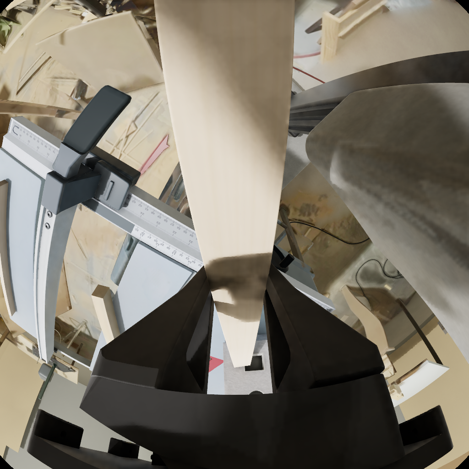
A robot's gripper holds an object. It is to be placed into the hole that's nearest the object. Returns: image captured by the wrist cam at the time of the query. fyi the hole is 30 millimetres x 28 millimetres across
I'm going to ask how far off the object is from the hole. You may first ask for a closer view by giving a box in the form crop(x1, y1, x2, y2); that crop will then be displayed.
crop(190, 280, 290, 380)
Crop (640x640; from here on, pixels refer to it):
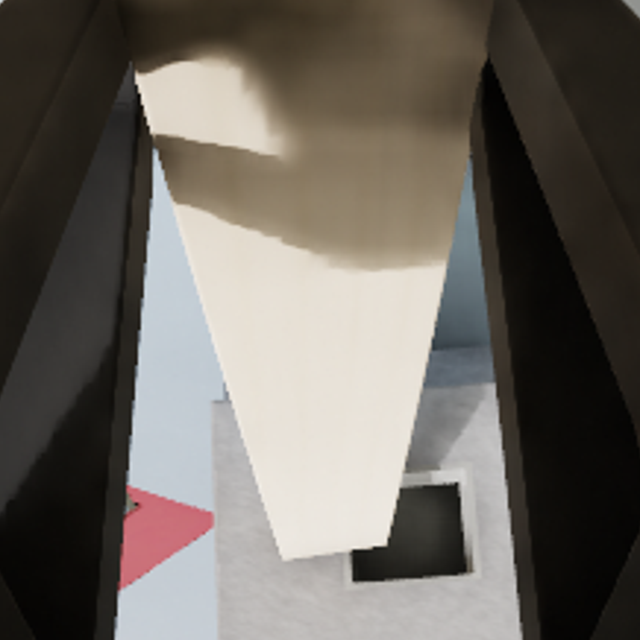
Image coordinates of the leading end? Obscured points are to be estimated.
(327, 508)
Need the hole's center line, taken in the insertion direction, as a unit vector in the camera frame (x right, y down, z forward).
[0.05, 0.65, 0.76]
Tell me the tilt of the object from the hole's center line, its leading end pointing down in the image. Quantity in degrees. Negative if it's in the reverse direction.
1.1
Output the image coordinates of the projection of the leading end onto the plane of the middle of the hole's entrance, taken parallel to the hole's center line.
(327, 508)
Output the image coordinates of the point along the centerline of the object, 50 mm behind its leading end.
(325, 473)
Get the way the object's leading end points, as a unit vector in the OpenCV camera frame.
[0.04, 0.66, 0.75]
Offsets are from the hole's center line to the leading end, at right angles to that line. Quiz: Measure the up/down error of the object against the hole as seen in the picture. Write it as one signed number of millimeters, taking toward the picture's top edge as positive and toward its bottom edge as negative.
+5.3 mm
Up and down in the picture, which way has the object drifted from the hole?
Up
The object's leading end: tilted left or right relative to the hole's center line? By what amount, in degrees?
left, 0.6°
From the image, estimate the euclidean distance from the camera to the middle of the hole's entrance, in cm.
37.2 cm
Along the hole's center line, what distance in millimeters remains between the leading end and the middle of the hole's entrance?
Hard to tell when looking along the axis: probably 0 to 6 mm. A side view would help.
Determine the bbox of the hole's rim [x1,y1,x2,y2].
[345, 468, 474, 583]
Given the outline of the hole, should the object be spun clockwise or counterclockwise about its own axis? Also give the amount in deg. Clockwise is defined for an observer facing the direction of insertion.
clockwise, 5.6°
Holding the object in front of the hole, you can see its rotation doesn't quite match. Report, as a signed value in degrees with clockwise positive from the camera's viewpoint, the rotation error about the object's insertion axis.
-5.6 degrees
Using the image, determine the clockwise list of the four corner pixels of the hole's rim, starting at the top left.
(345, 477), (465, 468), (474, 573), (352, 583)
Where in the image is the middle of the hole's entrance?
(409, 526)
